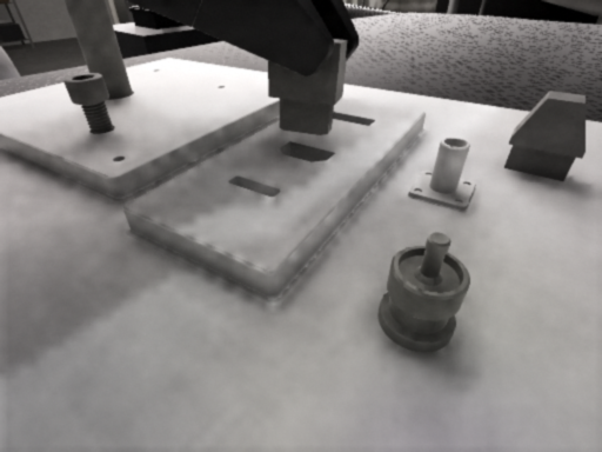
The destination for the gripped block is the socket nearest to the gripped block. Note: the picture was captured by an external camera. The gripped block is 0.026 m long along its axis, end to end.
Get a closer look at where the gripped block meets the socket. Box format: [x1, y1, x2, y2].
[250, 40, 400, 190]
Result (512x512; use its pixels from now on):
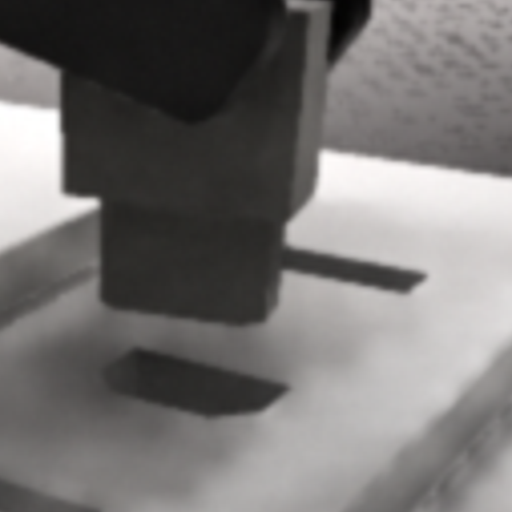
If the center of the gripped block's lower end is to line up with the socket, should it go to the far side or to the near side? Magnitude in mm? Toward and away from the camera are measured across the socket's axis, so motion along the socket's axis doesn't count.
Near side, 0.4 mm
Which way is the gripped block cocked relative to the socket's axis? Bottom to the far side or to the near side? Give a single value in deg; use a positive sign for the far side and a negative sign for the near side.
-4
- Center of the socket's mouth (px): (186, 383)
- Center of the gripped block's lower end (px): (186, 305)
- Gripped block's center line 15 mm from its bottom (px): (194, 138)
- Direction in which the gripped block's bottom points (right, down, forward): [-0.04, 0.84, 0.55]
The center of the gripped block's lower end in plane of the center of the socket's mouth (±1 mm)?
No
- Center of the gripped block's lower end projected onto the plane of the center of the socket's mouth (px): (186, 381)
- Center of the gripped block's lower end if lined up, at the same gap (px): (186, 306)
